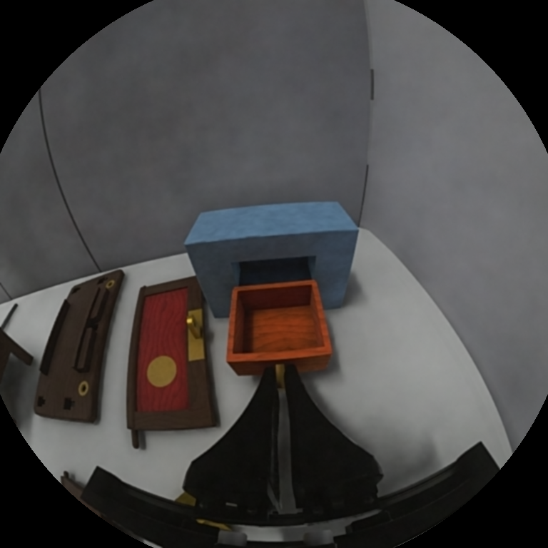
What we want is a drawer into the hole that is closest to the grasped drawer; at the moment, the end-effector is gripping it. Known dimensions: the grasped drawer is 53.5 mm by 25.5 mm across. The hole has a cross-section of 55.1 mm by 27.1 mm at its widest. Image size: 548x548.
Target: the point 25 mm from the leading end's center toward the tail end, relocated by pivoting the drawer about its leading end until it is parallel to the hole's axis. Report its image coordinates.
(278, 325)

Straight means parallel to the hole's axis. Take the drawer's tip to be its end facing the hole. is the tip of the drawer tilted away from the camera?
no

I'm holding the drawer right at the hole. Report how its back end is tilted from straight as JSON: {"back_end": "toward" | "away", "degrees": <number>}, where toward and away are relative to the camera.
{"back_end": "away", "degrees": 3}

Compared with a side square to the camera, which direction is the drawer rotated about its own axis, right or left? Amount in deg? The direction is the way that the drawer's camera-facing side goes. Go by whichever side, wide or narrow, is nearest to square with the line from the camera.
2° left

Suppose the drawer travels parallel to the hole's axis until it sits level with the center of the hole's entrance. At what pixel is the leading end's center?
(274, 286)

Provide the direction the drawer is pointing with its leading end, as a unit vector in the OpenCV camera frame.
[-0.05, -0.71, 0.70]

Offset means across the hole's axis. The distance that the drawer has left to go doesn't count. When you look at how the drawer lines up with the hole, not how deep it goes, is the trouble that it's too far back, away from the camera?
Yes

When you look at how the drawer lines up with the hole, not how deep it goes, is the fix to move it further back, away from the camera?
No

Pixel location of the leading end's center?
(275, 295)

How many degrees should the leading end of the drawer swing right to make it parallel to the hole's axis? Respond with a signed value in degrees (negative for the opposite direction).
-1

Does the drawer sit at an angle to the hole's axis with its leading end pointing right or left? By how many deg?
1° right

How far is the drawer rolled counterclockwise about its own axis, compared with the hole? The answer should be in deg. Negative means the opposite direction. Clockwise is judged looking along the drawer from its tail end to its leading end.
1

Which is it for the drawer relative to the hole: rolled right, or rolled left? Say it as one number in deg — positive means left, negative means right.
1

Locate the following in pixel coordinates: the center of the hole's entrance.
(274, 274)

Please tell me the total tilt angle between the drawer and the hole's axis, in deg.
3

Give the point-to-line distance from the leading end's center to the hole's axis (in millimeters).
11
